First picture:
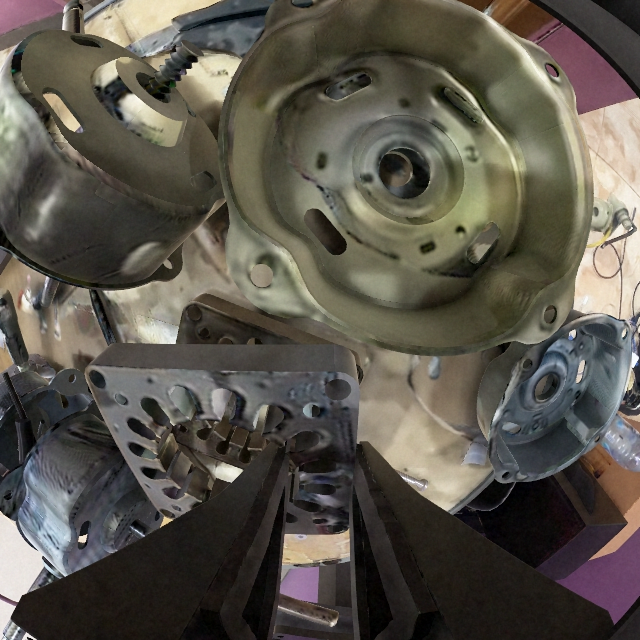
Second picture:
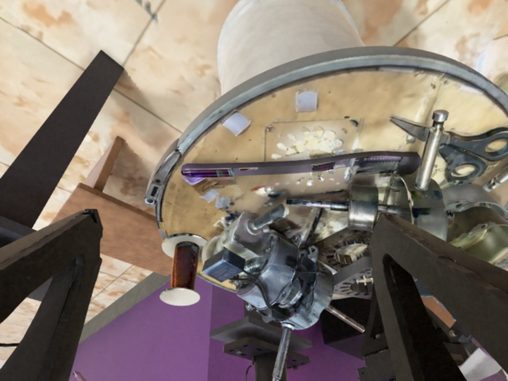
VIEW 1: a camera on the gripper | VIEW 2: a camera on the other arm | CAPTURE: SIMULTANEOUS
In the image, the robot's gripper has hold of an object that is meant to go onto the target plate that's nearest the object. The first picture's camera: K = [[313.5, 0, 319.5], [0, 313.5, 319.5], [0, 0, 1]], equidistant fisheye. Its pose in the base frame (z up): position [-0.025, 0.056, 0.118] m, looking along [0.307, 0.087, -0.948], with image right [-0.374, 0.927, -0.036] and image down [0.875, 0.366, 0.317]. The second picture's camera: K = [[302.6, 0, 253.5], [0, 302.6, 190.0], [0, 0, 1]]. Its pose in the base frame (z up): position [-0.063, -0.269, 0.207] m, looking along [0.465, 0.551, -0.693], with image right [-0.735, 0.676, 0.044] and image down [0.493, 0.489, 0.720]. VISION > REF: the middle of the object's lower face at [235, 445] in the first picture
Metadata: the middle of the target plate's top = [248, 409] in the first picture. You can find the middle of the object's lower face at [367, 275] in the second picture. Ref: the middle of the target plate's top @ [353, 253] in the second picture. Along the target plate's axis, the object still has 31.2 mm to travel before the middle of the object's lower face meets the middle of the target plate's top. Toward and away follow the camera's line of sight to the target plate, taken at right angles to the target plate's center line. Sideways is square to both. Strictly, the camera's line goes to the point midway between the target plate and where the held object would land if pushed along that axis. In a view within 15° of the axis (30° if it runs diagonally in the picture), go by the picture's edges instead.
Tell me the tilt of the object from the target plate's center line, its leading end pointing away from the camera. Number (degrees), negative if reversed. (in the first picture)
-5
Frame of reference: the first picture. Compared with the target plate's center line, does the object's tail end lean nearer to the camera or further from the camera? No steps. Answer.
Further
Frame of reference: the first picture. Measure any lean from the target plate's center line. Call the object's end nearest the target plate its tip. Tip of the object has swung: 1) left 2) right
1
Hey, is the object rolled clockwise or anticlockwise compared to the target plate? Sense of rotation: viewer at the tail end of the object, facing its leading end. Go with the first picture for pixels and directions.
Anticlockwise
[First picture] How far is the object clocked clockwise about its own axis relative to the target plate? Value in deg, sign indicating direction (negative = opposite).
-23
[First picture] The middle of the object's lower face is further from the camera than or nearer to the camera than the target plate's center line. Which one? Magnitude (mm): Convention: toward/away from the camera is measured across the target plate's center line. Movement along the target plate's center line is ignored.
Nearer, 8 mm
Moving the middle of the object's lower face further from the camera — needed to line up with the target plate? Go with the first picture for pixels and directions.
Yes
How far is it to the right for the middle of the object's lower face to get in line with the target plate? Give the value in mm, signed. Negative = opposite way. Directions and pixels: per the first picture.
0
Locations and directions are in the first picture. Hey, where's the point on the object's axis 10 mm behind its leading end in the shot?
[228, 469]
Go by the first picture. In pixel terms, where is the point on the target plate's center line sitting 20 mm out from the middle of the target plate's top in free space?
[236, 440]
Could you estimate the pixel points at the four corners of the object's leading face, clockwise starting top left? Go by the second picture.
[321, 282], [364, 255], [417, 267], [370, 290]
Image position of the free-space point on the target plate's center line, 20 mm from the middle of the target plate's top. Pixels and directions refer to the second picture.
[357, 268]
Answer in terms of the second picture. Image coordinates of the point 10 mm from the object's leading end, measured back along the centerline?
[369, 283]
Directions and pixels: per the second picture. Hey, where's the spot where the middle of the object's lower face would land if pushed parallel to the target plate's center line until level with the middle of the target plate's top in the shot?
[359, 251]
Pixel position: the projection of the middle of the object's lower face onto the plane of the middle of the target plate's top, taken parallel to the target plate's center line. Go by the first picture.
[255, 395]
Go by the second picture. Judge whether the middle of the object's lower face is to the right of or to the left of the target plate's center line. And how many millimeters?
Right, 8 mm
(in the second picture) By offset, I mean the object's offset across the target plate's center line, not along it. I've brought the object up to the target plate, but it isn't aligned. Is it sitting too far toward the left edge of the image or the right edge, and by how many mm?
The right edge, 8 mm
